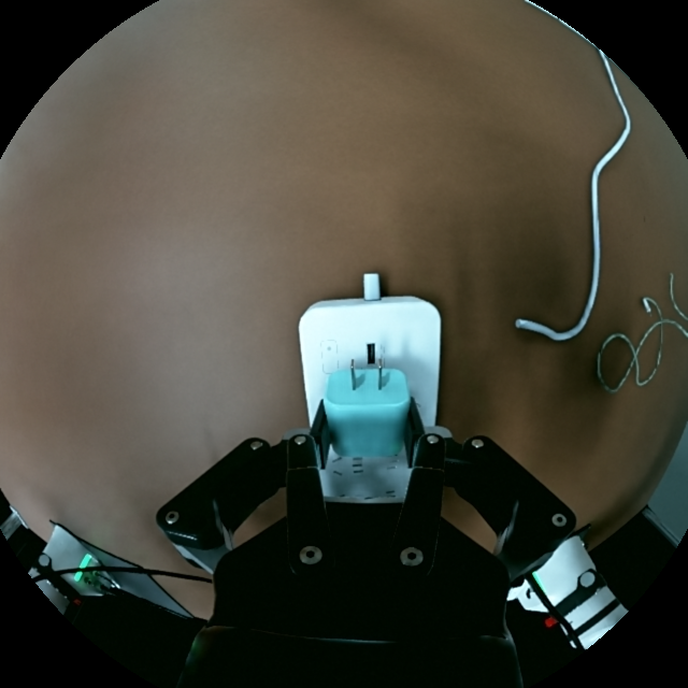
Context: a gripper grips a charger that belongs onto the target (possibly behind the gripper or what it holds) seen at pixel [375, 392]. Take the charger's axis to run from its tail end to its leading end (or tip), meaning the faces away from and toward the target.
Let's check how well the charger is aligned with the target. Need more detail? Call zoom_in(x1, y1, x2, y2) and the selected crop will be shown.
zoom_in(170, 230, 480, 540)
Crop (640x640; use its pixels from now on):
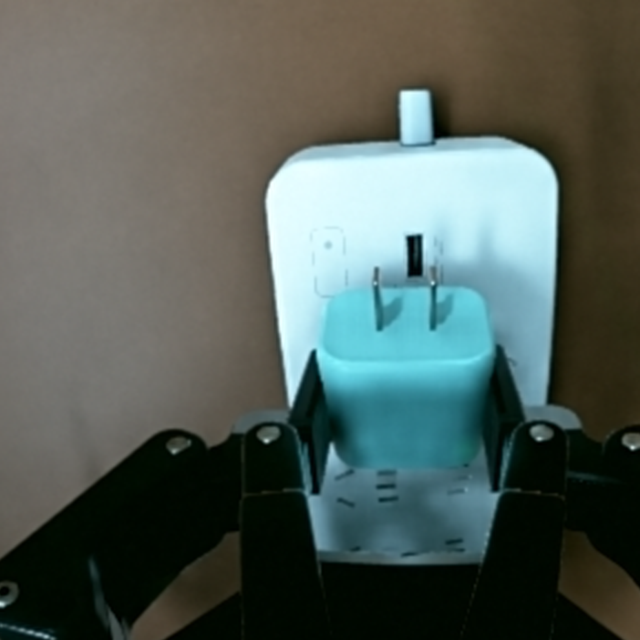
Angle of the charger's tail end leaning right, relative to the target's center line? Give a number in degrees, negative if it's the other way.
-12
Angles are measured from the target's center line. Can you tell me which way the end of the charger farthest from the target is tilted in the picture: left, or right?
Left
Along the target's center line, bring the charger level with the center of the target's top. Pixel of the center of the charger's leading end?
(402, 327)
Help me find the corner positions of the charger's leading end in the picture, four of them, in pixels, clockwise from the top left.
(339, 286), (472, 283), (463, 390), (352, 392)
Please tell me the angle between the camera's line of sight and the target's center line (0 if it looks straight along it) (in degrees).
26
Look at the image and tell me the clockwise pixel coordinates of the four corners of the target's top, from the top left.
(262, 166), (558, 148), (542, 460), (301, 487)
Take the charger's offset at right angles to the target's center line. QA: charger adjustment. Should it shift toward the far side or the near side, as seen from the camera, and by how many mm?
Far side, 5.3 mm
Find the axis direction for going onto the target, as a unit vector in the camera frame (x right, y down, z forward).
[-0.05, -0.23, 0.97]
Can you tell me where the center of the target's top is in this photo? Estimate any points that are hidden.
(422, 336)
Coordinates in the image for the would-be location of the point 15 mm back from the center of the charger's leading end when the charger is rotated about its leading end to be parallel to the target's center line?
(414, 367)
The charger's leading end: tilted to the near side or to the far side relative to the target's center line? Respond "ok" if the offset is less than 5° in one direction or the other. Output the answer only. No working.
near side
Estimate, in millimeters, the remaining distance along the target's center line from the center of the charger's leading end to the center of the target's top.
11.9 mm
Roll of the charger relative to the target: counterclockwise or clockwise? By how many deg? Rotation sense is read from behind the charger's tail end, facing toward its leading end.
0°
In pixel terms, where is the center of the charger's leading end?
(407, 343)
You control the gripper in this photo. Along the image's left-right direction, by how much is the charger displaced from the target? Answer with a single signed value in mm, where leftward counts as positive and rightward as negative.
+5.1 mm
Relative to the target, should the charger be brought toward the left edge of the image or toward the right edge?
It should be brought toward the right edge.
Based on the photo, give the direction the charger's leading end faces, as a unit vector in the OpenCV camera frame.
[0.06, -0.55, 0.83]
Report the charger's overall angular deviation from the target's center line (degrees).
21
